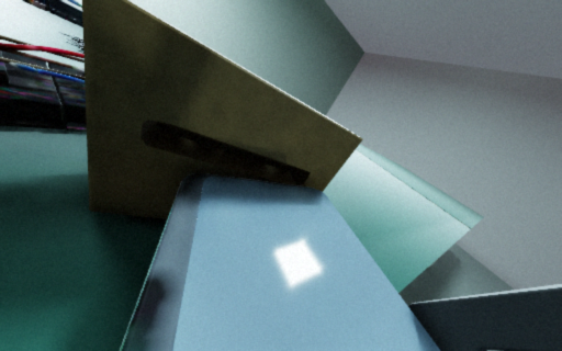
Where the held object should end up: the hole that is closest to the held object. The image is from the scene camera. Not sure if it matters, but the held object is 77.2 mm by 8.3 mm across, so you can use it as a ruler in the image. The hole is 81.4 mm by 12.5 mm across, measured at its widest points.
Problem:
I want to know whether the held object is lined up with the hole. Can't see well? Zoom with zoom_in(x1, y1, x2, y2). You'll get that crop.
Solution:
zoom_in(60, 11, 400, 351)
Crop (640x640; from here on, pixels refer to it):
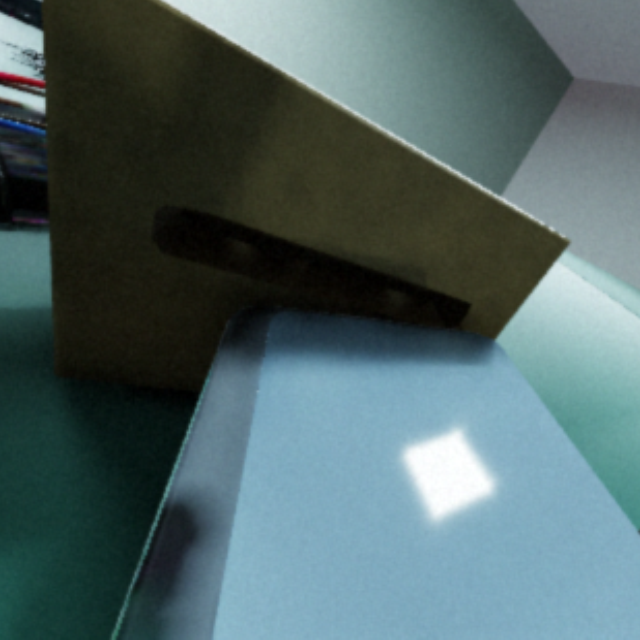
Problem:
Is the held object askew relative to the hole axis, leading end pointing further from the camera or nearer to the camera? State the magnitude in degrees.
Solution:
1° further
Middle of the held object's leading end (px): (379,326)
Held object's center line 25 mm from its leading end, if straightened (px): (397,391)
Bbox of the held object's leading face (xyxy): [248, 301, 478, 344]
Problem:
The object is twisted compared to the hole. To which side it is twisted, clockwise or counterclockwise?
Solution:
Counterclockwise
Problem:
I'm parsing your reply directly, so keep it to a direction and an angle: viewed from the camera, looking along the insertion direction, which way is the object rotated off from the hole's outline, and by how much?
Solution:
counterclockwise 8°
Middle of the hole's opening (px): (344,282)
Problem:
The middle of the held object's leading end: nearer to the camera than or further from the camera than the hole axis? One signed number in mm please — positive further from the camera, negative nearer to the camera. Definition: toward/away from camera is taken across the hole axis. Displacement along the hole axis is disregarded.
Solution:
+17.3
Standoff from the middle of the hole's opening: 0.5 mm
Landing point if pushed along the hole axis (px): (379,325)
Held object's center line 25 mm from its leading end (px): (398,389)
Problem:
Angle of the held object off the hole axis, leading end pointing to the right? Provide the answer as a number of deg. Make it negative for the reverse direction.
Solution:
0
